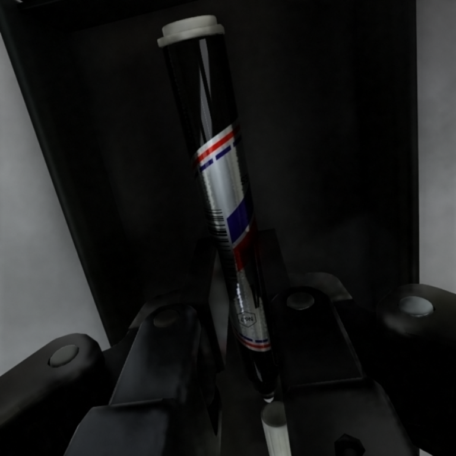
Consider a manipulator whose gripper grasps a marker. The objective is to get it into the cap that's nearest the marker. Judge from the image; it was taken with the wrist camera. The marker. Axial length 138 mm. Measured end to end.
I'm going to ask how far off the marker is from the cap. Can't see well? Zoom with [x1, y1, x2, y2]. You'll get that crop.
[210, 316, 350, 456]
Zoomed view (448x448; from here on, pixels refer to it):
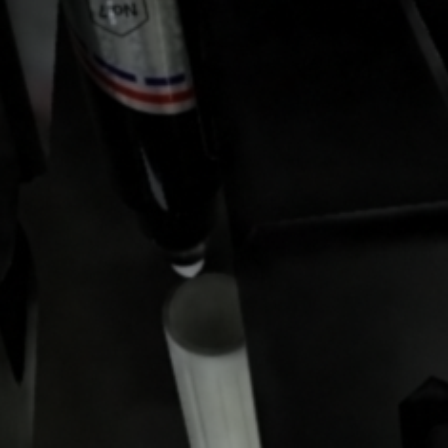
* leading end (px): (190,272)
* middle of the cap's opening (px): (212,309)
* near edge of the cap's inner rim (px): (220,347)
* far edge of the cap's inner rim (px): (205,273)
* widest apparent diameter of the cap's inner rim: 87 px
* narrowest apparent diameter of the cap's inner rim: 74 px
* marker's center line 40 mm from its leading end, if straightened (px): (139,16)
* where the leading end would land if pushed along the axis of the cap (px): (198,313)
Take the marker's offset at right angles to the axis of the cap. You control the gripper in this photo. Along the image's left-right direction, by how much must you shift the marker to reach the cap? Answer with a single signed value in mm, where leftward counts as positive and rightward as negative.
-2 mm
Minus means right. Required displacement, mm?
-2 mm
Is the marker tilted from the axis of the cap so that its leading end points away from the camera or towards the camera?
away
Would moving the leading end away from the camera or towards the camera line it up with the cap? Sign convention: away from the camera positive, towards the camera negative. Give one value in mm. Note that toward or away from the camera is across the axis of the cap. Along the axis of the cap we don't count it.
0
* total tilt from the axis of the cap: 8.9°
